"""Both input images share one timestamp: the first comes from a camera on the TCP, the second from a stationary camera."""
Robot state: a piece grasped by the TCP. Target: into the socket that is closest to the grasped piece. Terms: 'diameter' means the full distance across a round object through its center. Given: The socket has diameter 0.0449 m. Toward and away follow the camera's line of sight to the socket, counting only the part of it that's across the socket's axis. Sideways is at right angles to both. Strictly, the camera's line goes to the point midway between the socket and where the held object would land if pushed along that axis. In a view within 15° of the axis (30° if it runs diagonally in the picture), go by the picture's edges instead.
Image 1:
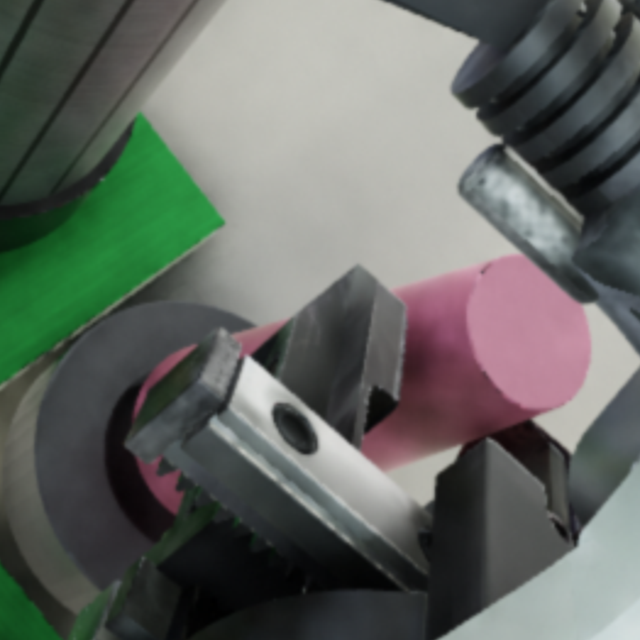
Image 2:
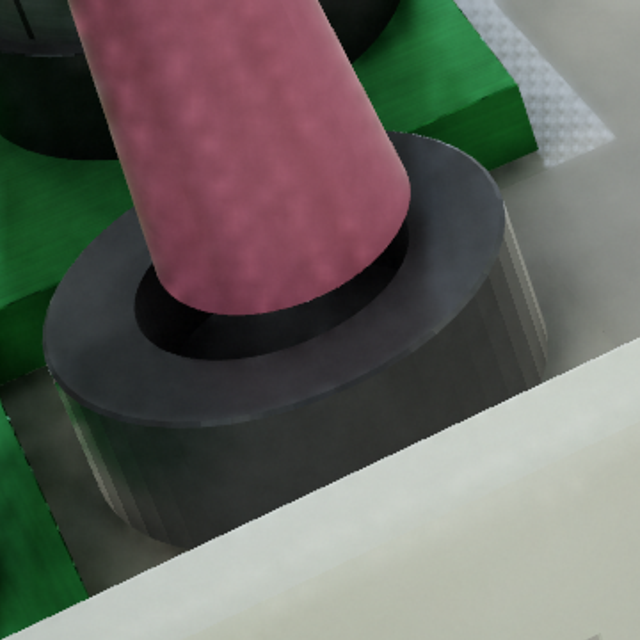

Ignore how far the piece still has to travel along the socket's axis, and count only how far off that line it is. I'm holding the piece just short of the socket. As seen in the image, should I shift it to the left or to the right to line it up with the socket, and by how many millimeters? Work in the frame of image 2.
To the left, 4.1 mm
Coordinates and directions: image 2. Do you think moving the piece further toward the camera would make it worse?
No
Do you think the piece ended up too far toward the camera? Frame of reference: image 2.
No
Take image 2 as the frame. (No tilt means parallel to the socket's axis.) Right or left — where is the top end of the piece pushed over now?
It is pushed over to the left.
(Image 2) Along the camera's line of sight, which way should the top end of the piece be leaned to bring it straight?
Away from the camera
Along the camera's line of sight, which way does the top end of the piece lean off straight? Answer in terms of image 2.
Toward the camera
